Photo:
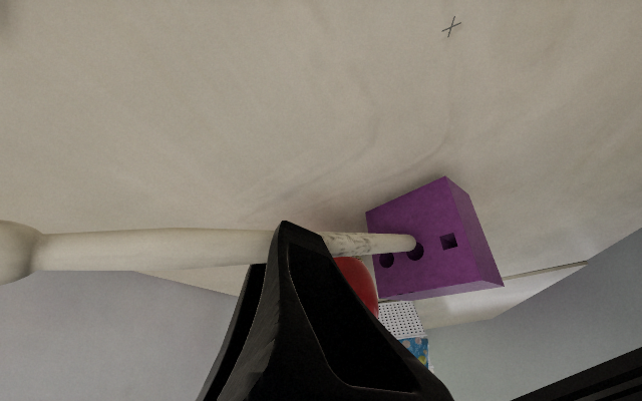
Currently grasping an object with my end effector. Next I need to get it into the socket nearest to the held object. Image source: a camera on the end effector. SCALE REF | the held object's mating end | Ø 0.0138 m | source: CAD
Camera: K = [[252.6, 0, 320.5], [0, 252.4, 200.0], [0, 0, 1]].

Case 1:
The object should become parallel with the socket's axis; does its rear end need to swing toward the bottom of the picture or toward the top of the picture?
Up

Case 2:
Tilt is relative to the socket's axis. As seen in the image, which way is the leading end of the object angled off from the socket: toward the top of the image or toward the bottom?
top

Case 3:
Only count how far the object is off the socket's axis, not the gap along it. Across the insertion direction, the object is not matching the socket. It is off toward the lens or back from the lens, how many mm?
Back from the lens, 5.4 mm.

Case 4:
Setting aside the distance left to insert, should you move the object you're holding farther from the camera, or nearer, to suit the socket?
Nearer

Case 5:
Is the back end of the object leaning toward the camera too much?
Yes

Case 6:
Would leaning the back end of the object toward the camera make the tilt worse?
Yes

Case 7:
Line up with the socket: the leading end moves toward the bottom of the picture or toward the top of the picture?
Down

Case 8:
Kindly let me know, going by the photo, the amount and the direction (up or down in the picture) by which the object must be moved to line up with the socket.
Down, 5.0 mm
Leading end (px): (409, 242)
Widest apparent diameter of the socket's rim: 19 px
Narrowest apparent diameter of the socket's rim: 18 px
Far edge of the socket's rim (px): (406, 248)
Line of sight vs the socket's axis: 30 degrees
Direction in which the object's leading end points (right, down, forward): [0.67, 0.11, 0.73]
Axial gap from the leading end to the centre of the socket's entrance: 3.1 mm
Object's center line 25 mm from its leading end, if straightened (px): (392, 236)
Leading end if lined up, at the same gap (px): (412, 250)
